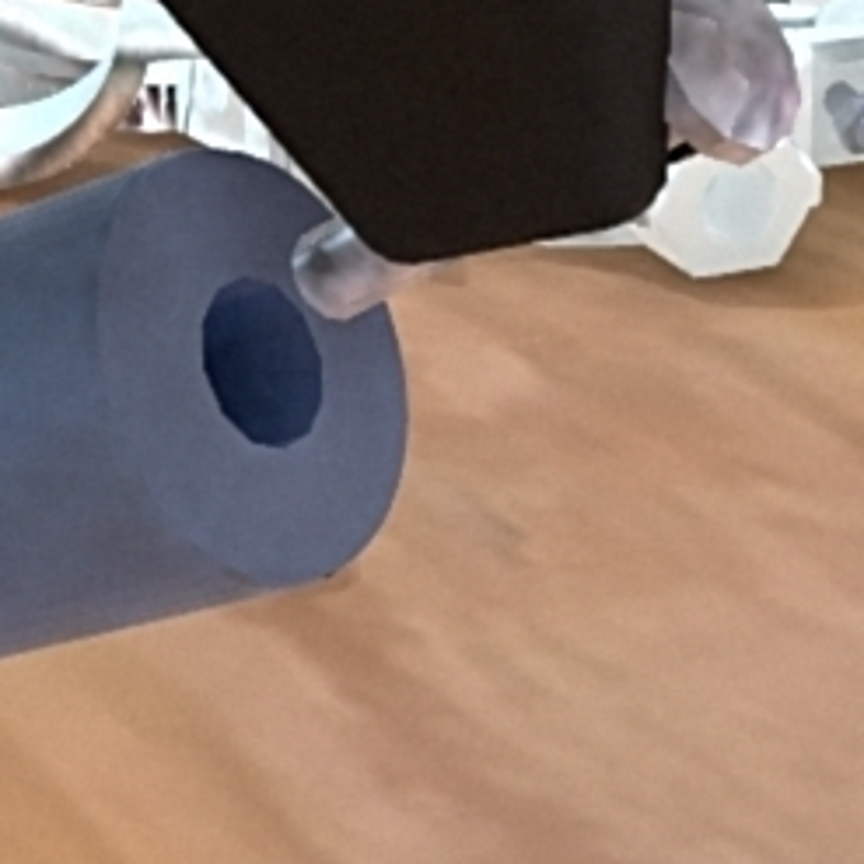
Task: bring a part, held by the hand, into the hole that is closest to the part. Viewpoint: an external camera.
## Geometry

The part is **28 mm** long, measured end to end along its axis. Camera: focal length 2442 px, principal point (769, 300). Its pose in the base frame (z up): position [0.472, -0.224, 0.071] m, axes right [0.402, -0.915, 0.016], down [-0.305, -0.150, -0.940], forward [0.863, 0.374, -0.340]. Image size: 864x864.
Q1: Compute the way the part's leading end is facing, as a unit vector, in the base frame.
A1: [0.13, 0.84, -0.53]

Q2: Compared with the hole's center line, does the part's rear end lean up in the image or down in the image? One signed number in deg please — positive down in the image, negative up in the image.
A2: -7

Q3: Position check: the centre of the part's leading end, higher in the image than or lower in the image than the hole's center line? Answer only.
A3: higher

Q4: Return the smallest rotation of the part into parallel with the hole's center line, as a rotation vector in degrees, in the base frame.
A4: [9, 3, 7]

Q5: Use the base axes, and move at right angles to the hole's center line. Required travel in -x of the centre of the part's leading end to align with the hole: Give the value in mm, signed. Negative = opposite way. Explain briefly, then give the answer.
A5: Move down in the image ≈ 3.1 mm, along [-0.13, -0.39, -0.91]
Move away from the camera ≈ 3.5 mm, along [0.99, -0.05, -0.12]
x: 3.1 × -0.13 + 3.5 × 0.99 = 3.1 mm
Answer: -3.1

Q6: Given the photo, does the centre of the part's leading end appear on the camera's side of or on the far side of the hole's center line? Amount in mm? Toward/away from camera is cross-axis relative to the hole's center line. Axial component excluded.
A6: camera's side, 3.5 mm

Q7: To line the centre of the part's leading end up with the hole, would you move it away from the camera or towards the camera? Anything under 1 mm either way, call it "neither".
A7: away

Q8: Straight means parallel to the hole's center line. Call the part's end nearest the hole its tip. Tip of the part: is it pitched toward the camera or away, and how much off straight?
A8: Away, 9°

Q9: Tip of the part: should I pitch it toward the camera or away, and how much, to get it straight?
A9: Toward, 9°
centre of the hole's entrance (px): (263, 362)
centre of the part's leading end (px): (331, 274)
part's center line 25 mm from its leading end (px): (704, 71)
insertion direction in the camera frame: [-0.85, 0.24, 0.48]
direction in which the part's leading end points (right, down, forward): [-0.73, 0.33, 0.60]

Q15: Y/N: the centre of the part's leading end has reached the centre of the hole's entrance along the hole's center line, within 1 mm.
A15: no
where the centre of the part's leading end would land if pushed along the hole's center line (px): (199, 316)
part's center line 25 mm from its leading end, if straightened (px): (777, 133)
